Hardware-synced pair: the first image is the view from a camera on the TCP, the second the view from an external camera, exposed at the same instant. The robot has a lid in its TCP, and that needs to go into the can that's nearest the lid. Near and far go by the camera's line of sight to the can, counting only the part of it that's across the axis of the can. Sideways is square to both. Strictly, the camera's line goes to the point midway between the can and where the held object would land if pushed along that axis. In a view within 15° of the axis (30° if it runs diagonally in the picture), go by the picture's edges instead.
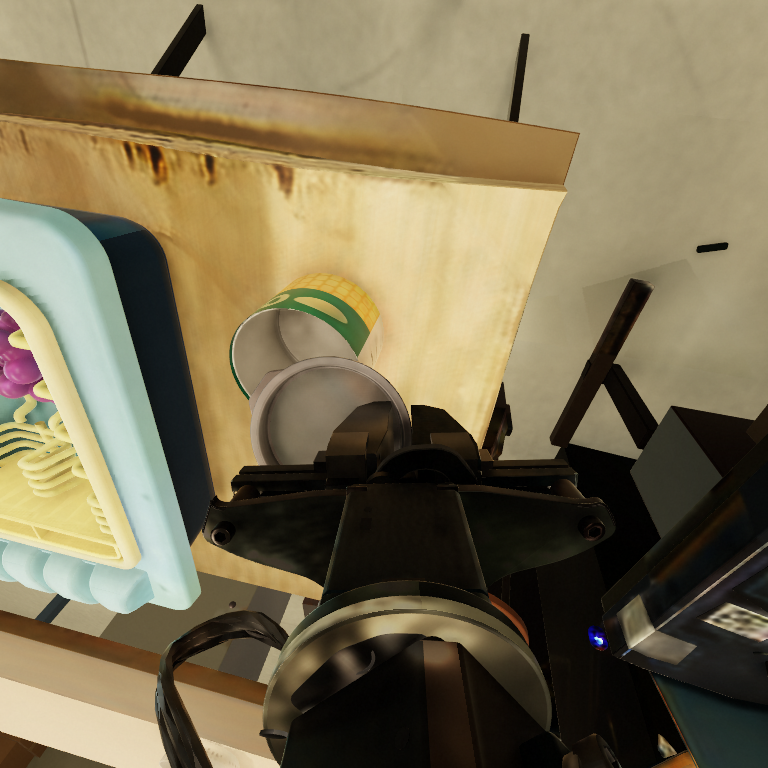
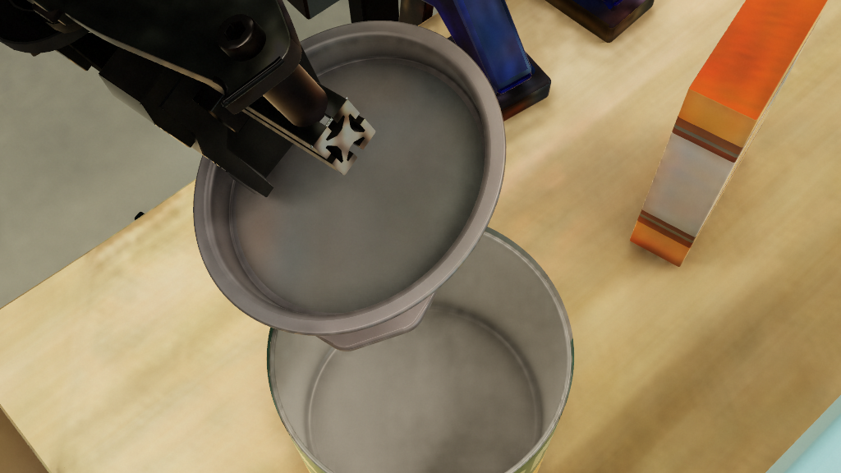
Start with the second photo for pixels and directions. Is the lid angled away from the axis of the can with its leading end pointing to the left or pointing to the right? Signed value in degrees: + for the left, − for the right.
-19.0
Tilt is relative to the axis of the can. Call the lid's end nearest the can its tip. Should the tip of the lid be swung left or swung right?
It should be swung left.
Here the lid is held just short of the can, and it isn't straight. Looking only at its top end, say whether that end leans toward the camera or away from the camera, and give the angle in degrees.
Toward the camera, 5.6°
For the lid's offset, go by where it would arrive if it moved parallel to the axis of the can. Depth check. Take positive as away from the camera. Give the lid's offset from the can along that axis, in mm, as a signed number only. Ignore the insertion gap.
+26.2
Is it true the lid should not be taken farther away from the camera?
Yes
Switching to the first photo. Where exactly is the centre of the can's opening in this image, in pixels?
(296, 372)
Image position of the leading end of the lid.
(334, 430)
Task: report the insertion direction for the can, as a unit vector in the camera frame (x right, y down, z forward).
[0.19, -0.53, 0.83]
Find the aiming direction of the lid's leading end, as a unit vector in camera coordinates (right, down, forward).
[0.04, -0.25, 0.97]
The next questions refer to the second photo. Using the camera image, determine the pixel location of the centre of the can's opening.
(420, 349)
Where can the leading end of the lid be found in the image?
(357, 185)
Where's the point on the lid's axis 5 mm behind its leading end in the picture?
(347, 176)
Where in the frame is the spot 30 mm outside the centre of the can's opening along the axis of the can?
(417, 290)
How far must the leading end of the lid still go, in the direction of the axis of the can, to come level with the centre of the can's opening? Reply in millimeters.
26.4 mm
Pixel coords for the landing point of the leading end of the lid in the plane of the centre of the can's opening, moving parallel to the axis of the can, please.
(367, 246)
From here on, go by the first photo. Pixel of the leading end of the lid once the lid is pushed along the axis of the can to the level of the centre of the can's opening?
(350, 395)
